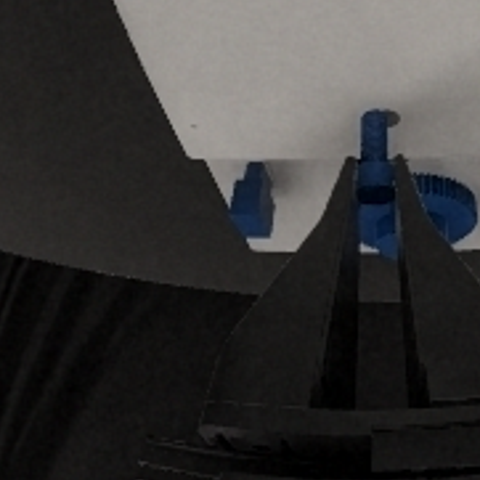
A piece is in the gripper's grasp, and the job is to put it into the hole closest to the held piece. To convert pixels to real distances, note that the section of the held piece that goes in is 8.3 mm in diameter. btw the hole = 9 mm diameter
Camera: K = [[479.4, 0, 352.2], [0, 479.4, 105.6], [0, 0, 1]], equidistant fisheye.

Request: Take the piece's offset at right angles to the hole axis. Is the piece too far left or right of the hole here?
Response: left
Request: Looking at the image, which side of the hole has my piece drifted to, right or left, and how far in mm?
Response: Left, 3.8 mm
